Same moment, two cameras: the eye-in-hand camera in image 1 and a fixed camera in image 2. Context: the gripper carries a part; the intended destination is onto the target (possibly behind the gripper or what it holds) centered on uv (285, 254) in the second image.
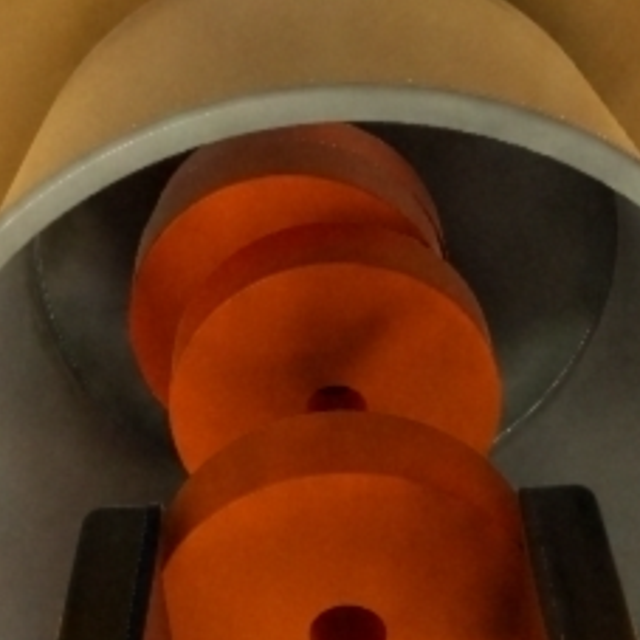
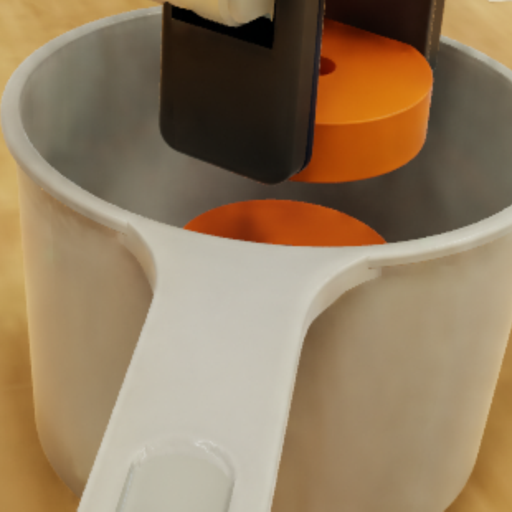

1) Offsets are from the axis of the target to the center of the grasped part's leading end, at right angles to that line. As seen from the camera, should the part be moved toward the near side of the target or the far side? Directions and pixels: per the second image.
far
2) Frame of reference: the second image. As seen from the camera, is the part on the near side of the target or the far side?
near
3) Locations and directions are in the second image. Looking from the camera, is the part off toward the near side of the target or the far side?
Near side
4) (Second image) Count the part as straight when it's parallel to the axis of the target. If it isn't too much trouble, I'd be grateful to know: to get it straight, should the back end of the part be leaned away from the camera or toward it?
Away
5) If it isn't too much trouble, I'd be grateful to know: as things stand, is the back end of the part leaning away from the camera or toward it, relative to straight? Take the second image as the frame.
Toward
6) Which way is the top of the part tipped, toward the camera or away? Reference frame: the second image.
toward
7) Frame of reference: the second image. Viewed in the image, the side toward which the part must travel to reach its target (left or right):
Left
